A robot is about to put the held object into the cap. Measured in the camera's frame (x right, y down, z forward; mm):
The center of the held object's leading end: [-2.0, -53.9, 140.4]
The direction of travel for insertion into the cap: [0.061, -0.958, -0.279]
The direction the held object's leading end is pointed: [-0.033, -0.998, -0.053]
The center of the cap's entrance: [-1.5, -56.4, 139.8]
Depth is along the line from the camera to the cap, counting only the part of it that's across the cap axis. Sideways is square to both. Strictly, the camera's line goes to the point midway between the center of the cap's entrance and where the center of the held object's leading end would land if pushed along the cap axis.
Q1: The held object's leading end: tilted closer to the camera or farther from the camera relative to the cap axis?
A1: farther
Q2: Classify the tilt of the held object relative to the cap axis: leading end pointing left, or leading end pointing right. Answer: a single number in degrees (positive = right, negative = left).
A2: -5
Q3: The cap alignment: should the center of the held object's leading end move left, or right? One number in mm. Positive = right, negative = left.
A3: 0.4
